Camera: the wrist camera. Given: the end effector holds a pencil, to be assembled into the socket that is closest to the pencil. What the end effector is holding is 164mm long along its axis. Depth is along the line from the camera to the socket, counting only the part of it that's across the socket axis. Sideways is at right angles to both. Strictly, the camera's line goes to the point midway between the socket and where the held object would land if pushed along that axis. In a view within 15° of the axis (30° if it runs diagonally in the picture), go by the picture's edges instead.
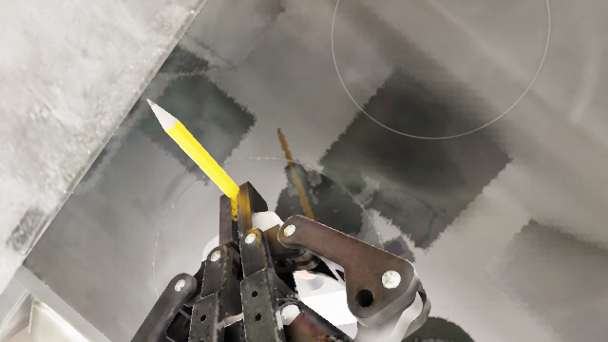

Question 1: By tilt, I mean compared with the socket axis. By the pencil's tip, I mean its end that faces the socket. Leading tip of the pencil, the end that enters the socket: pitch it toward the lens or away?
Toward the lens

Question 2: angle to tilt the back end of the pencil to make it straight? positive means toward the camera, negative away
-8°

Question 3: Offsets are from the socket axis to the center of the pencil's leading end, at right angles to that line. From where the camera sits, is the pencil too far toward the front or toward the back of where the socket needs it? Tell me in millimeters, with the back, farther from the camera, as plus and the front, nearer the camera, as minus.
+2.4 mm

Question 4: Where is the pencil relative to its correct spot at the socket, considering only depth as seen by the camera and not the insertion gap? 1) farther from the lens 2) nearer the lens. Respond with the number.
1
